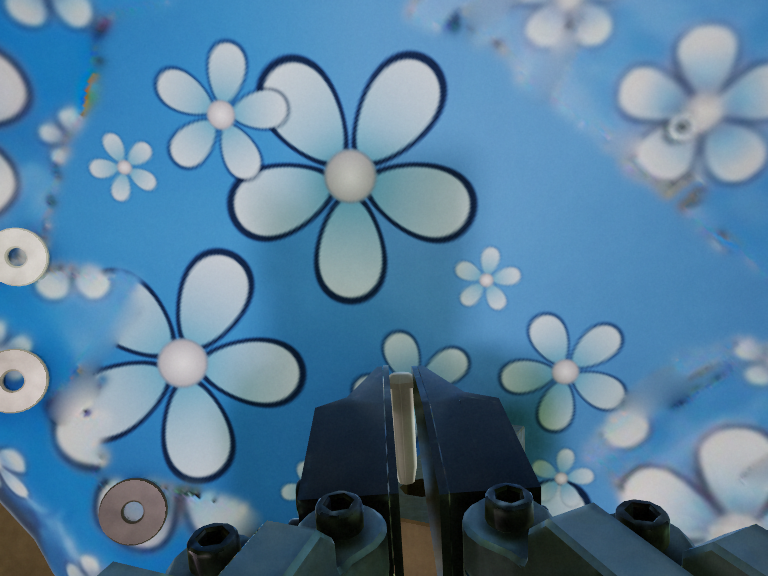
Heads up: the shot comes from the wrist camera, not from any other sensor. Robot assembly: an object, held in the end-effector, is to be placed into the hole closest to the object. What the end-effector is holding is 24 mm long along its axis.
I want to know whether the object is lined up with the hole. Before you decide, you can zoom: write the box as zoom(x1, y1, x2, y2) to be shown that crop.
zoom(280, 366, 490, 576)
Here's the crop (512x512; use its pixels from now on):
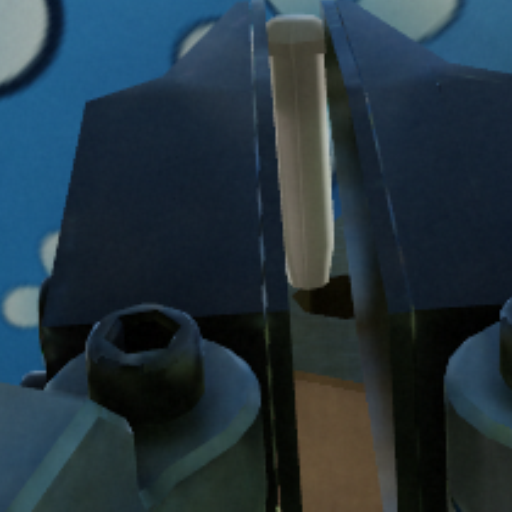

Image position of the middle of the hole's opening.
(346, 296)

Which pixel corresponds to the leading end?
(308, 282)

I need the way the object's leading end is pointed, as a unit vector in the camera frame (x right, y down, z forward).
[0.06, 1.00, 0.07]

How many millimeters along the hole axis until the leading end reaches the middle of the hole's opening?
2.6 mm

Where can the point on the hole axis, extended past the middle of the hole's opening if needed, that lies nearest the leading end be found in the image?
(345, 267)

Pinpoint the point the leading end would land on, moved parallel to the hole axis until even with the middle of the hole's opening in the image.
(309, 310)

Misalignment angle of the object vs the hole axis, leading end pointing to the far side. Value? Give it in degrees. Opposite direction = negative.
-1

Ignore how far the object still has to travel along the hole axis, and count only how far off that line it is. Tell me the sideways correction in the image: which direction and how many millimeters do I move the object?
Right, 3.4 mm

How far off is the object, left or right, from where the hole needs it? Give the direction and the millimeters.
3.4 mm left

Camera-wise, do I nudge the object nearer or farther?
farther
